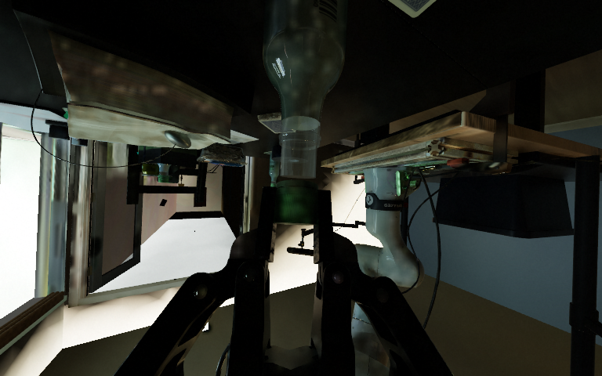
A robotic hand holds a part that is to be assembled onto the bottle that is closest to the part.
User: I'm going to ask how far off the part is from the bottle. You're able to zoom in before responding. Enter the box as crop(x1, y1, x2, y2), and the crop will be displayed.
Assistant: crop(260, 160, 360, 260)
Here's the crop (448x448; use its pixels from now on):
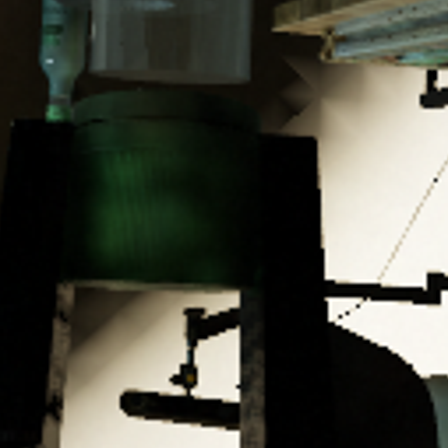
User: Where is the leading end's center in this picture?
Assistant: (167, 115)
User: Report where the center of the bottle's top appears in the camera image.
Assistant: (170, 77)
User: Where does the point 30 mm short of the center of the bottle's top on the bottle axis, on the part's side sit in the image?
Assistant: (159, 304)
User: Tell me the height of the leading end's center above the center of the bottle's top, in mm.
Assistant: 5 mm
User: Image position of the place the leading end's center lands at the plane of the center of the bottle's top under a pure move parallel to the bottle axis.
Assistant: (168, 78)
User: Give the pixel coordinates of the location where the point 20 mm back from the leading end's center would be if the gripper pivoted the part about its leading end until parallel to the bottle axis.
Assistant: (159, 265)
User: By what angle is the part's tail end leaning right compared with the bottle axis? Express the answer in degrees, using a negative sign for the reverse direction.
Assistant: 0
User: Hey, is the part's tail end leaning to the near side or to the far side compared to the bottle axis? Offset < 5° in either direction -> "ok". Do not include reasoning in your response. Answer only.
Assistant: near side
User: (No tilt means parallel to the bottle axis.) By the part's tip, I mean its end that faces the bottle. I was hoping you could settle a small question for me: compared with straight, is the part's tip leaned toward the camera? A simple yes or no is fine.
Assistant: No
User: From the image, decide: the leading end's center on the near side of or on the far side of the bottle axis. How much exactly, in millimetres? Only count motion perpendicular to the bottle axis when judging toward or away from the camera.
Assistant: Hard to tell from this view: somewhere between 12 mm to the near side and 14 mm to the far side. I'd look again from closer, or from another side.
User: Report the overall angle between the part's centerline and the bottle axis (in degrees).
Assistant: 14°
